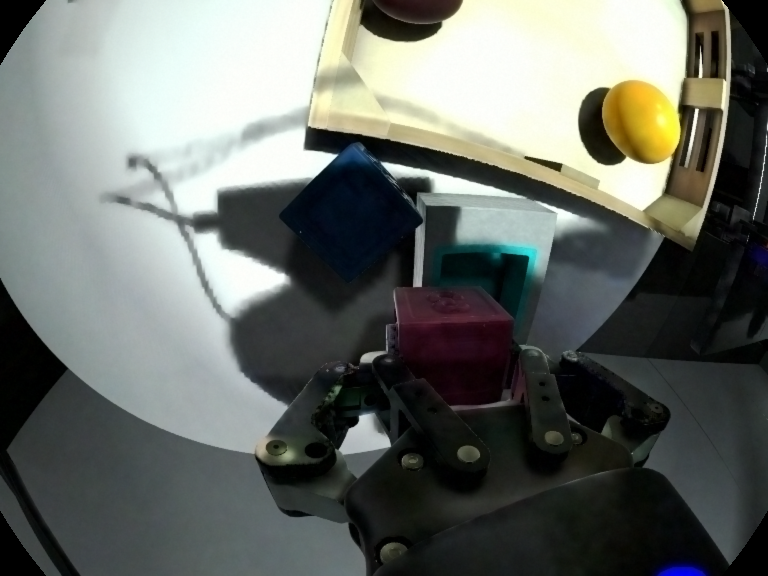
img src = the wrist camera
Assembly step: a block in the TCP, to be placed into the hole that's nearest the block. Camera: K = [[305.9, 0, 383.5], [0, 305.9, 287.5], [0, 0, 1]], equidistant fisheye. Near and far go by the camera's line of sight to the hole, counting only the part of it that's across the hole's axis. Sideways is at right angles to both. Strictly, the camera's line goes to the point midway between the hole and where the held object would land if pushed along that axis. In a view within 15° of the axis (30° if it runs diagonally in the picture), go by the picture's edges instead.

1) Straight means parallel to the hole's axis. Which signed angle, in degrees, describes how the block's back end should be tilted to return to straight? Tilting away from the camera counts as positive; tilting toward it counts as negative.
+10°

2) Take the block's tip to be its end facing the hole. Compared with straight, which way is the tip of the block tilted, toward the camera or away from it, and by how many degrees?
Away from the camera, 10°

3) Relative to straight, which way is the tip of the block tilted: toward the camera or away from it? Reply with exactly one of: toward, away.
away

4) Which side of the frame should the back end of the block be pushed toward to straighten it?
Left

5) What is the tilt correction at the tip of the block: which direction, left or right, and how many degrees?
Right, 4°

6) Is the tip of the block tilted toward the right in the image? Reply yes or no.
no

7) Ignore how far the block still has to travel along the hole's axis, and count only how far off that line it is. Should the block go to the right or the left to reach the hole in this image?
The right

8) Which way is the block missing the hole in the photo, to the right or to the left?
It's missing it to the left.
